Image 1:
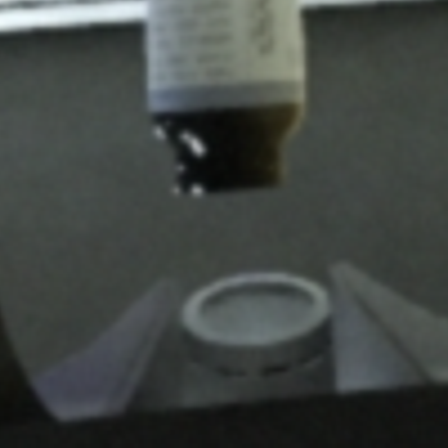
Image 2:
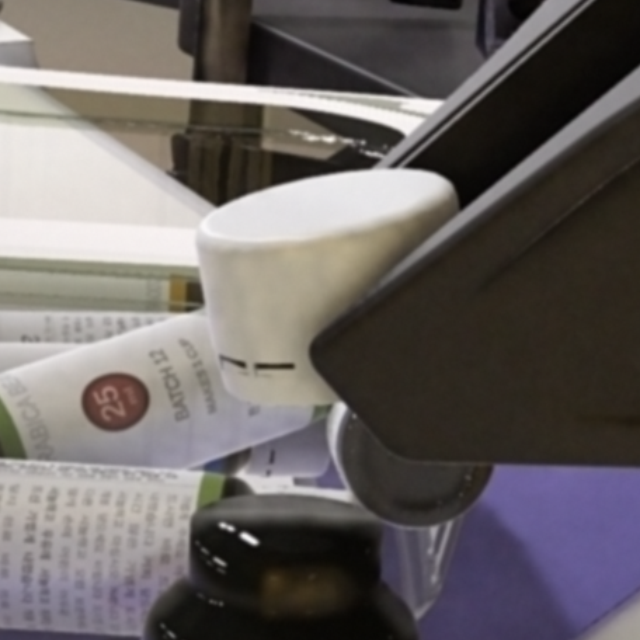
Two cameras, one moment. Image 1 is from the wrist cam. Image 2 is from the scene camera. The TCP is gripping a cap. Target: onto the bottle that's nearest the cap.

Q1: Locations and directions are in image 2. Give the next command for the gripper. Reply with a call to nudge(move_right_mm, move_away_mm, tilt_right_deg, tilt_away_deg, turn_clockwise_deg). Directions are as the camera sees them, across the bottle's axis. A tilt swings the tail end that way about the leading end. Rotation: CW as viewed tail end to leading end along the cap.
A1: nudge(-4.6, 2.1, 13, 3, 0)
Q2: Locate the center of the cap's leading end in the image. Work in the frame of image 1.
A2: (256, 306)
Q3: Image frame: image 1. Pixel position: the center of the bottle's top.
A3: (230, 186)
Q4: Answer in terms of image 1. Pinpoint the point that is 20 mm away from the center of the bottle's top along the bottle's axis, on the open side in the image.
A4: (237, 348)
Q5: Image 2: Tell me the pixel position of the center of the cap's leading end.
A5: (352, 361)
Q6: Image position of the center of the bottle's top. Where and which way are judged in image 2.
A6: (287, 522)
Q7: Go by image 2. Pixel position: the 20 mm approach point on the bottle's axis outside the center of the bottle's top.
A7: (299, 287)
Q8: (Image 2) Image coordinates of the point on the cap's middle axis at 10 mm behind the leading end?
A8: (330, 244)
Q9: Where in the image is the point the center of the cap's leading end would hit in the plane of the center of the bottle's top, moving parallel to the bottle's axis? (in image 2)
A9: (342, 533)
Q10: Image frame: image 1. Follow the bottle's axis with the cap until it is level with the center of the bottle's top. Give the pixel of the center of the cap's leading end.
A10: (251, 187)
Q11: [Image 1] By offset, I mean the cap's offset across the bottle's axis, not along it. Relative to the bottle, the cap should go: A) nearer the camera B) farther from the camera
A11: B
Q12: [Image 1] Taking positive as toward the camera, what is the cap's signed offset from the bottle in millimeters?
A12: +4.1 mm
